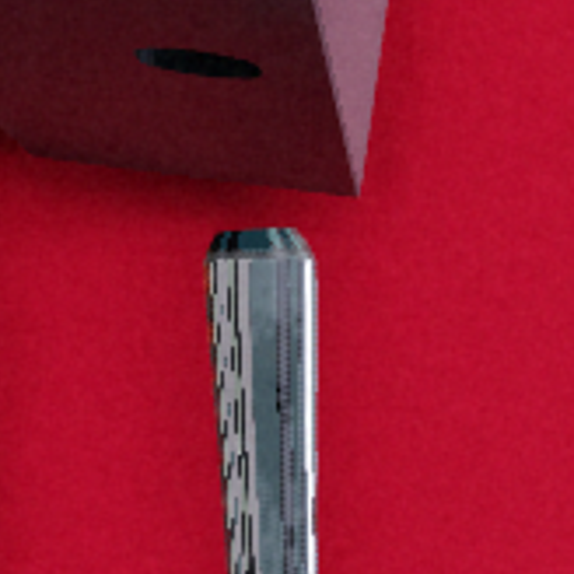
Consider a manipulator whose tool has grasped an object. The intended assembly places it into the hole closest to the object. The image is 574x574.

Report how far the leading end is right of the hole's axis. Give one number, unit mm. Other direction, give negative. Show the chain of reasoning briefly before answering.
Leading end at (258, 231), hole at (198, 63)
Gap along the axis ≈ 12.5 mm
Pushed straight in, it lands at (276, 69)
Its miss has a component of 79.1 px right
Scale that way ≈ 11.5 px/mm
Offset = 79.1 / 11.5 = 6.9 mm
=> 6.9
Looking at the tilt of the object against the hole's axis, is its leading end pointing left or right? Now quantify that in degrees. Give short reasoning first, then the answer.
Leading end at (258, 231)
20 mm back along its center line: (265, 463)
If it were straight, that would be at (231, 461)
The difference has a component of 33.9 px right
At about 10.08 px/mm, that's 33.9 / 10.08 = 3.4 mm
Its tail end leans asin(3.4 / 20) = 10° that way, so its leading end points left
=> left, 10°
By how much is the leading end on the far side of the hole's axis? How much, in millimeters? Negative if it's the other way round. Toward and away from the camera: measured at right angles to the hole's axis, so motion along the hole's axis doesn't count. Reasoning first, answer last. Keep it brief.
Leading end at (258, 231), hole at (198, 63)
Gap along the axis ≈ 12.5 mm
Pushed straight in, it lands at (276, 69)
Its miss has a component of 10.6 px closer to the camera
Scale that way ≈ 4.61 px/mm
Offset = 10.6 / 4.61 = 2.3 mm
=> -2.3
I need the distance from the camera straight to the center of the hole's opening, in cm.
10.9 cm
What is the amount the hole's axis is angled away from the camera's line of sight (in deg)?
71°
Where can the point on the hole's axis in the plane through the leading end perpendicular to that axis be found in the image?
(183, 223)
